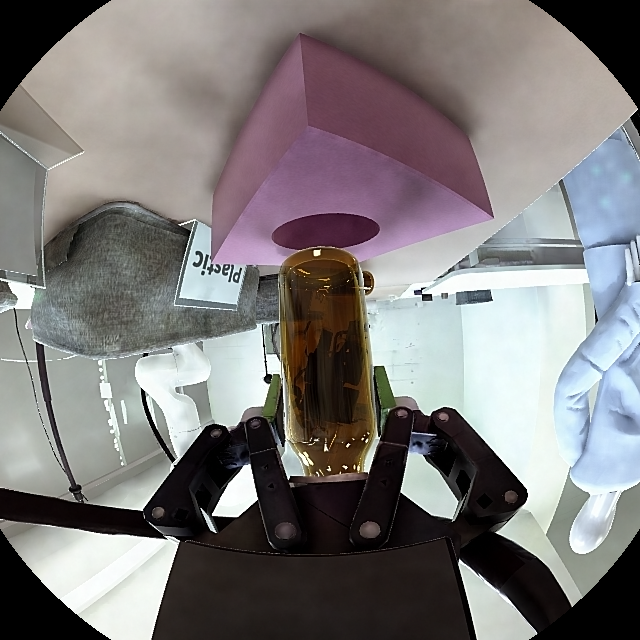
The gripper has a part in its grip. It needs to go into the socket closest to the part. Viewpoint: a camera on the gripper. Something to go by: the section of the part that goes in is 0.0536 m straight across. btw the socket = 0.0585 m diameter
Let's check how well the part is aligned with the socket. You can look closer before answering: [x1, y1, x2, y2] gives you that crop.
[200, 170, 580, 550]
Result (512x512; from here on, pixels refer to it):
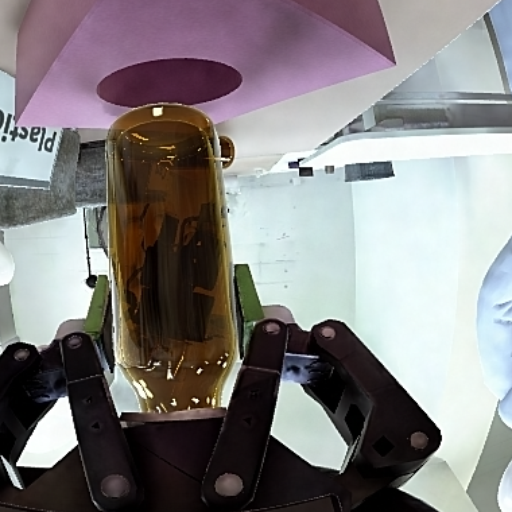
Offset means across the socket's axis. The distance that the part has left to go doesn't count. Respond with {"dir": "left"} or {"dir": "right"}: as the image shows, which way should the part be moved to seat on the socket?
{"dir": "right"}
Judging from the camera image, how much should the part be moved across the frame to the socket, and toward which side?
5.2 mm toward the right
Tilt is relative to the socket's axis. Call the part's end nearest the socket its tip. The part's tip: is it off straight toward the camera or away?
Away, by 15°.
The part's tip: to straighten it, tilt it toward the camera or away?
Toward, by 15°.
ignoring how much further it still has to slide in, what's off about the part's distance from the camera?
it's too far
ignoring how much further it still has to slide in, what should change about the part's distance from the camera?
make it closer
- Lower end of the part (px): (161, 127)
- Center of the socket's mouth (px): (169, 87)
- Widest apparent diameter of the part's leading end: 100 px
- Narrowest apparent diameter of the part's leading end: 48 px
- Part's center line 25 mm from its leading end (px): (164, 176)
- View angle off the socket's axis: 71°
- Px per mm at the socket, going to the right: 2.5
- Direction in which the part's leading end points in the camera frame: [-0.07, -0.96, 0.28]
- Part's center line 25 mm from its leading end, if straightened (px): (165, 179)
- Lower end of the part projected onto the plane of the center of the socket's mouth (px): (159, 109)
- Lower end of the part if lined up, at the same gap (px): (171, 109)
